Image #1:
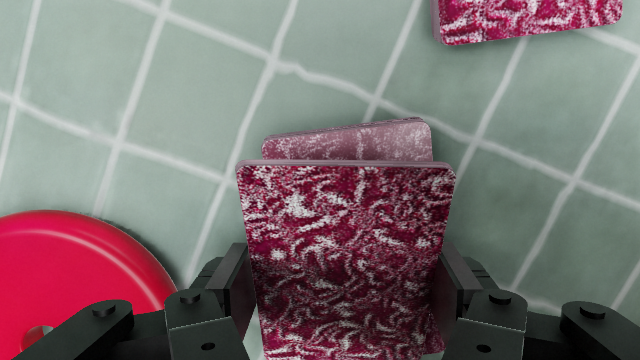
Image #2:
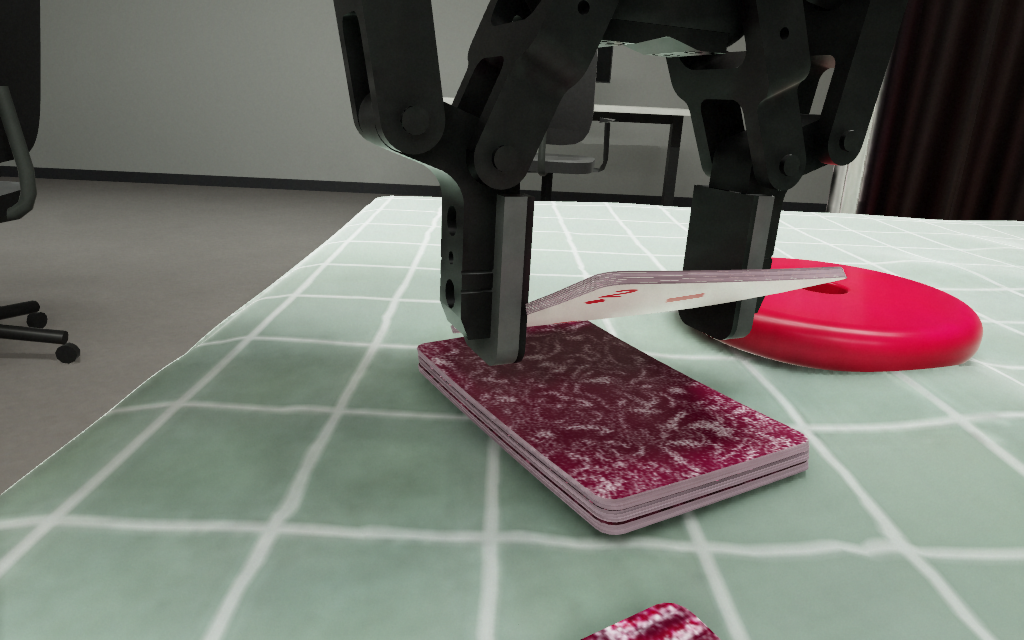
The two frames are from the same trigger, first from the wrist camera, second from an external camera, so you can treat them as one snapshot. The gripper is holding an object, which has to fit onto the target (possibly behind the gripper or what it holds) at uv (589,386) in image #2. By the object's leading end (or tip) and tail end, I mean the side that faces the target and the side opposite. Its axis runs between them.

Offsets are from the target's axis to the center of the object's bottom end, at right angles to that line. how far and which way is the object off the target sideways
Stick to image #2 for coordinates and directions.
5 mm right

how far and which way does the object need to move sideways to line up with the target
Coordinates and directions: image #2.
5 mm left

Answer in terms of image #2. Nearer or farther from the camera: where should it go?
nearer

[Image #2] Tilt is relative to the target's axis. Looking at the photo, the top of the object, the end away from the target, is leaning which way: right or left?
left

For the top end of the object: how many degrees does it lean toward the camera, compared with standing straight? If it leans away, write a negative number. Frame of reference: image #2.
-21°

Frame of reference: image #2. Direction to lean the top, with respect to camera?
Toward the camera.
